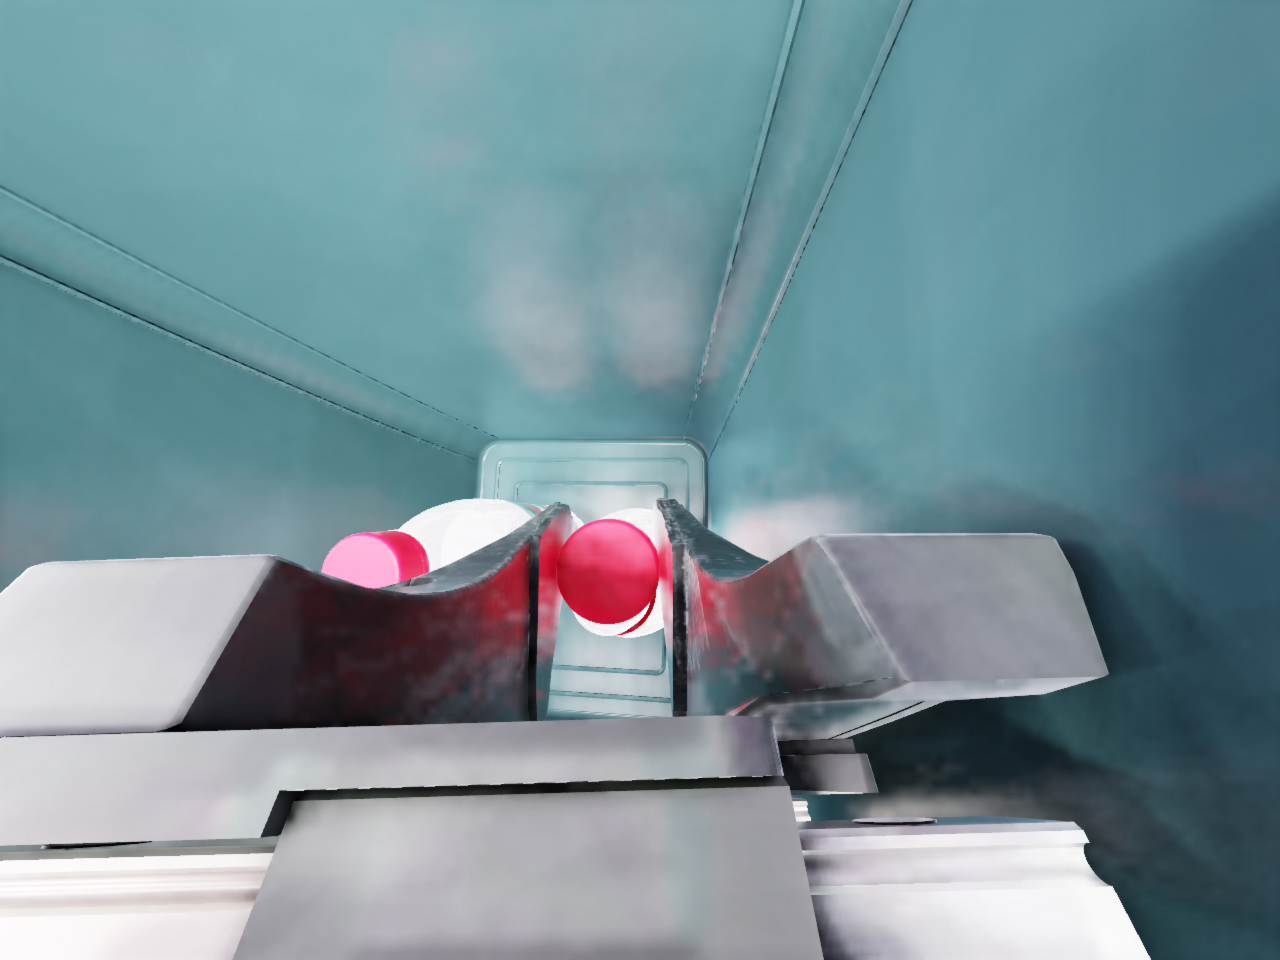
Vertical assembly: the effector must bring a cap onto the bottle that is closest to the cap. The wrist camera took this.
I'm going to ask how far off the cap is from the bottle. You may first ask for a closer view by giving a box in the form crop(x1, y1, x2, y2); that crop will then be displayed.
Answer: crop(510, 450, 720, 660)
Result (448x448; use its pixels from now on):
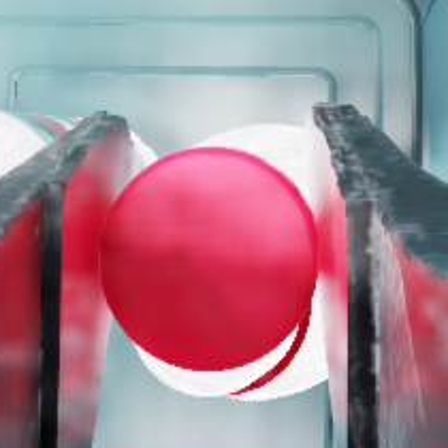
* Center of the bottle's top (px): [205, 316]
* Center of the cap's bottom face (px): [216, 249]
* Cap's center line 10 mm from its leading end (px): [210, 256]
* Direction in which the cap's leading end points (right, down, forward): [0.02, 0.12, 0.99]
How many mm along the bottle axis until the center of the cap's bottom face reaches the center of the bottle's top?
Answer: Hard to tell when looking along the axis: probably 0 to 6 mm. A side view would settle it.
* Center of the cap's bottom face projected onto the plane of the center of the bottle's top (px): [219, 246]
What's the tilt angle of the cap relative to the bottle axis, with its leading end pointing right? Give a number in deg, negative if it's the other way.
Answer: -5
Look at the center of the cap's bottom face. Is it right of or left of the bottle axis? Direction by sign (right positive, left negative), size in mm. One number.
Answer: 2.2
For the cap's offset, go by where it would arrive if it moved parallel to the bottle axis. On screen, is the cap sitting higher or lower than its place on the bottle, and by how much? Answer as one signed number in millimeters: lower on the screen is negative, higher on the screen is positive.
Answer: +10.7 mm
